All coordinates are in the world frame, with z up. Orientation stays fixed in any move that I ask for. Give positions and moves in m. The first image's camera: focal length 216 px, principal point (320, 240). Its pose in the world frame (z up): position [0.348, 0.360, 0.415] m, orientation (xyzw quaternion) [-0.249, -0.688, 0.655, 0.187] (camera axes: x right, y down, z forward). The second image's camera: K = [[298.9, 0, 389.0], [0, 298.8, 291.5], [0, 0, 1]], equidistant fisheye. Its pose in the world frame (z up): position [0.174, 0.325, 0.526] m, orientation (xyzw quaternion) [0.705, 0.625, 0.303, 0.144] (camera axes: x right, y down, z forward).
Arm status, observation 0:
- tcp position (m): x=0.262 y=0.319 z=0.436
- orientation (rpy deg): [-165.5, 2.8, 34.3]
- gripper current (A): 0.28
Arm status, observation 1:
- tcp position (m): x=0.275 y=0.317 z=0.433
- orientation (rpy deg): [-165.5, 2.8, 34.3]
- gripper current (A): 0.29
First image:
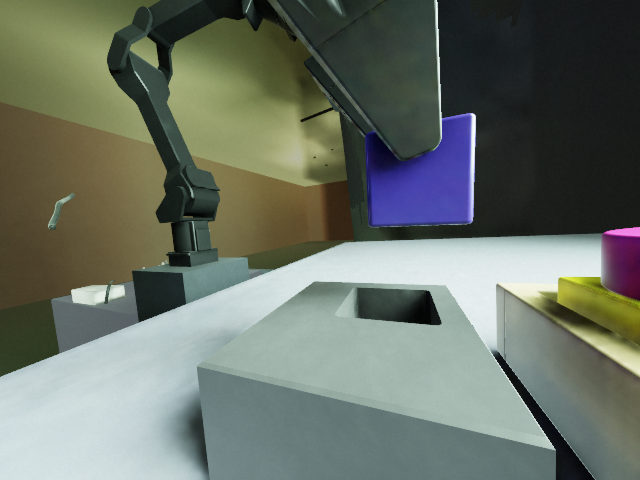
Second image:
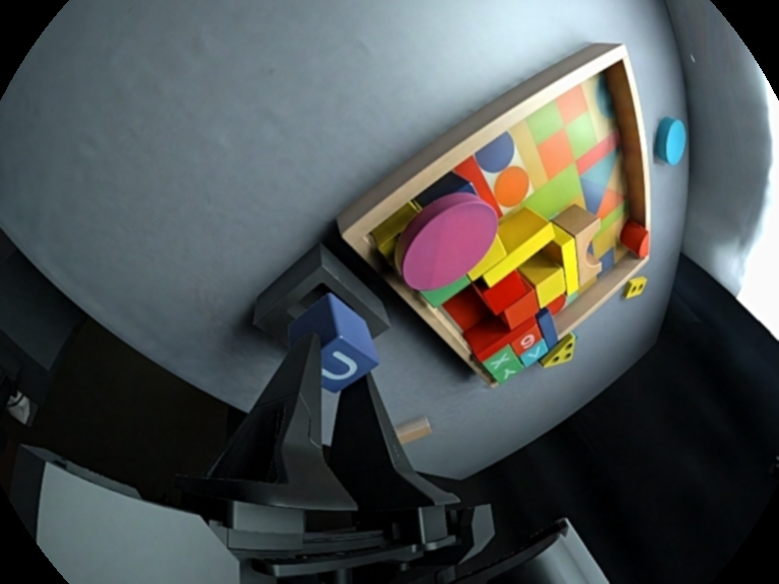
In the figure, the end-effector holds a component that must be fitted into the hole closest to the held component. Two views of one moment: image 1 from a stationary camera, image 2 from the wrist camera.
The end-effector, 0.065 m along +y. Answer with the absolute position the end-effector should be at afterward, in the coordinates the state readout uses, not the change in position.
x=0.275 y=0.382 z=0.433
